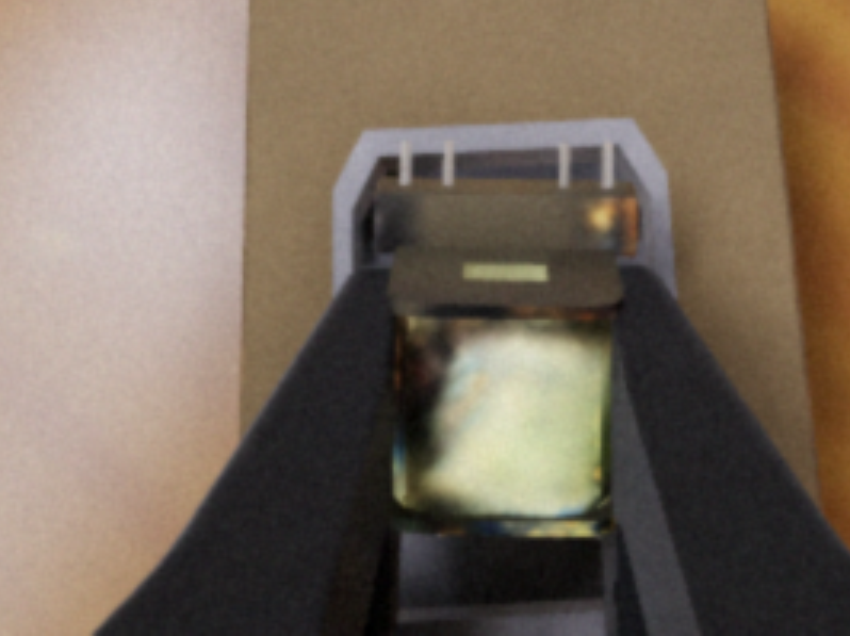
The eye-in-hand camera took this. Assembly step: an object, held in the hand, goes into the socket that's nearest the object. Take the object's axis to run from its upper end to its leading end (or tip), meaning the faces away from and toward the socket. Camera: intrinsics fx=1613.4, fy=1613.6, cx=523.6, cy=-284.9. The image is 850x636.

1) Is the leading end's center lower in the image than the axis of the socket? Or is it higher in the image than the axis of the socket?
higher
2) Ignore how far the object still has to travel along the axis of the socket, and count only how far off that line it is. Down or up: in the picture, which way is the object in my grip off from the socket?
up
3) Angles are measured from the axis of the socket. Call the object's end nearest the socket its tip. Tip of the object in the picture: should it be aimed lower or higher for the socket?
lower
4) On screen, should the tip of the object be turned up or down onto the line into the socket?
down
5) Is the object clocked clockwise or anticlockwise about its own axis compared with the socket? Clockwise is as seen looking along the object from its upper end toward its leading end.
clockwise
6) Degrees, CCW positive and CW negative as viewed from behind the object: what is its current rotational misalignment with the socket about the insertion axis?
-3.6°
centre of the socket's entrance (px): x=508, y=370
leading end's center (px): x=503, y=328
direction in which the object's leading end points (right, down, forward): [-0.01, 0.01, 1.00]
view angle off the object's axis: 20.3 degrees
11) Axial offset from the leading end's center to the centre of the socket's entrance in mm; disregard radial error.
Can't tell exactly from nearly end-on: roughly 5 to 18 mm. A look from the side would help.
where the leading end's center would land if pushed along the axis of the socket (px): x=504, y=335
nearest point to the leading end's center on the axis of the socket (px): x=507, y=366
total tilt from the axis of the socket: 23.1 degrees
